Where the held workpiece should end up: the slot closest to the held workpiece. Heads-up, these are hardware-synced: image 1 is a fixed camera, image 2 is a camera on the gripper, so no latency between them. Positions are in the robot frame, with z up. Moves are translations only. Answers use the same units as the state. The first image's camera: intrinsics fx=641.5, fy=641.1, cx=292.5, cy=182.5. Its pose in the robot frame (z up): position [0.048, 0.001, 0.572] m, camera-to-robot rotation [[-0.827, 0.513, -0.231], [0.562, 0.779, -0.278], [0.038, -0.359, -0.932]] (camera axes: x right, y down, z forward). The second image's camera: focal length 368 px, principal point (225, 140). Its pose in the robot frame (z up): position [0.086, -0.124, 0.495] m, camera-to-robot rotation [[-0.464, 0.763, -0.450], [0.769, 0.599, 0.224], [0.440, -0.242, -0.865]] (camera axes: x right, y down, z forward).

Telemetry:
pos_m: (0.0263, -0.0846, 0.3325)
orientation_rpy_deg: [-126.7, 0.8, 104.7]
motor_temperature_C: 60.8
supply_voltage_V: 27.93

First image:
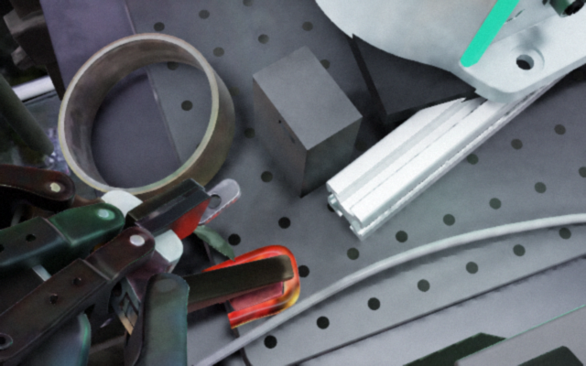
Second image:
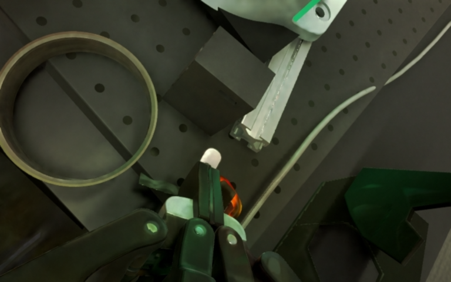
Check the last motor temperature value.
60.8 C
